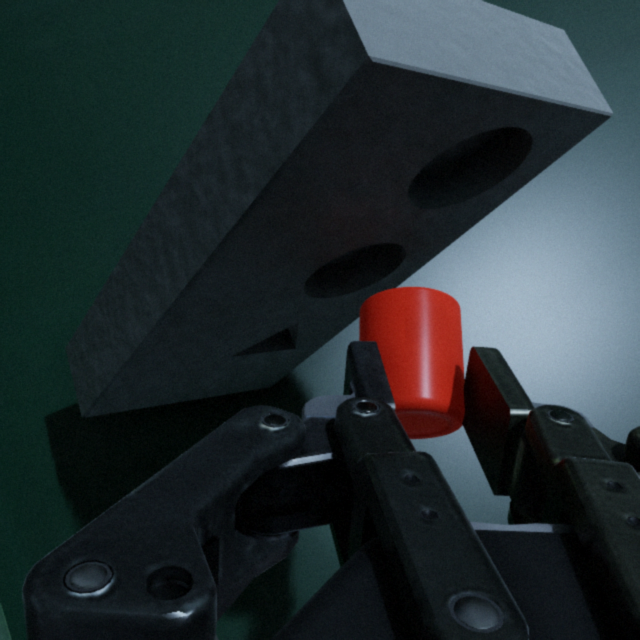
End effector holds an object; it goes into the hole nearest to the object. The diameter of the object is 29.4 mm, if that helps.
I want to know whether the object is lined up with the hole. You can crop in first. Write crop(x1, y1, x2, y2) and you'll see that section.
crop(240, 120, 580, 460)
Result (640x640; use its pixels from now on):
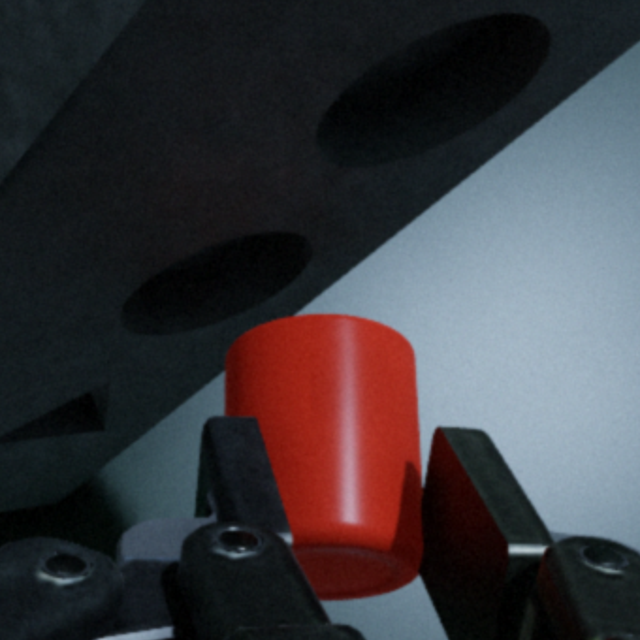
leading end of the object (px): (319,358)
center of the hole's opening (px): (216,286)
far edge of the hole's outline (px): (231,317)
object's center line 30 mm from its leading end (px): (323,540)
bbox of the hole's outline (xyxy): [120, 231, 312, 335]
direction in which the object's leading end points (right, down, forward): [0.04, -0.89, 0.45]
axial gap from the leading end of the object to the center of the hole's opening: 19.7 mm
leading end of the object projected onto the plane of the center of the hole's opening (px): (273,250)
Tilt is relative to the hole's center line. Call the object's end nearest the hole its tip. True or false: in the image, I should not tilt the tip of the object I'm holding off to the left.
False
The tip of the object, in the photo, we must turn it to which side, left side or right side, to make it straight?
left
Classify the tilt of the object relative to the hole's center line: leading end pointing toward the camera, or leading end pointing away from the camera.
away
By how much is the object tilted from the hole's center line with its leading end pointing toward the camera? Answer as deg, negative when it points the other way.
-12.6
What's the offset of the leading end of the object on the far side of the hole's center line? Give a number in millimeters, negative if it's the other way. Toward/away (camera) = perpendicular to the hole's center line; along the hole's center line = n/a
-5.1
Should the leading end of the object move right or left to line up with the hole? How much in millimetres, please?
left, 10.8 mm
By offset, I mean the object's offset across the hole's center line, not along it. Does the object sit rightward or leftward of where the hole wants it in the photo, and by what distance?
Rightward, 10.8 mm
